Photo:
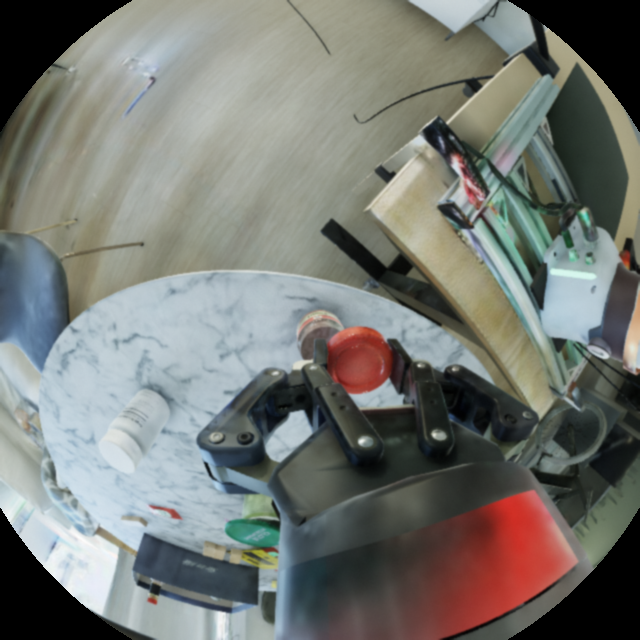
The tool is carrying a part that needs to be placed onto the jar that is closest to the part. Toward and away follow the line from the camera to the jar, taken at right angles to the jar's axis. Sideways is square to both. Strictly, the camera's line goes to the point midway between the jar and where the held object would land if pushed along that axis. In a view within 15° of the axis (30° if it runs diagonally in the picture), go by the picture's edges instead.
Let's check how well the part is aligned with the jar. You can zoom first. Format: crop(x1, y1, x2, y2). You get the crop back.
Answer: crop(270, 260, 430, 420)
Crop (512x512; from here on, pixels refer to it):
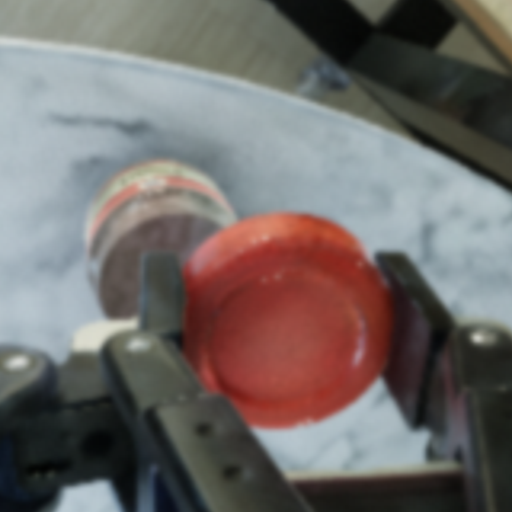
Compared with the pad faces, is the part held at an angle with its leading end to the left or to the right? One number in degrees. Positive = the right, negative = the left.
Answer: 1
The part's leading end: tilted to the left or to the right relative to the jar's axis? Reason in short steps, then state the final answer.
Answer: Leading end at [278, 309]
10 mm back along its center line: [285, 335]
If it were straight, that would be at [291, 331]
The difference has a component of 7.4 px to the left
At about 5.15 px/mm, that's 7.4 / 5.15 = 1.4 mm
Its back end leans asin(1.4 / 10) = 8° that way, so its leading end points to the right
So: right
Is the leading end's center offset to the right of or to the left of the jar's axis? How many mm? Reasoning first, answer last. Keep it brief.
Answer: Leading end at [278, 309], jar at [175, 286]
Gap along the axis ≈ 44.7 mm
Pushed straight on, it lands at [236, 236]
Its miss has a component of 76.1 px to the right
Scale that way ≈ 3.91 px/mm
Offset = 76.1 / 3.91 = 19.5 mm
So: right, 19.5 mm
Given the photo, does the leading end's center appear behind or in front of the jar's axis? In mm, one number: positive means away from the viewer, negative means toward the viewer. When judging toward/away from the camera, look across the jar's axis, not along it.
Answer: -6.0
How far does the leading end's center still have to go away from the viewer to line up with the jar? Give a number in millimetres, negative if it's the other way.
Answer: 6.0
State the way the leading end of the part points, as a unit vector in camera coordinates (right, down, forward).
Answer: [0.00, -0.38, 0.92]
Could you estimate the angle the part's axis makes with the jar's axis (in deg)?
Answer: 9 deg
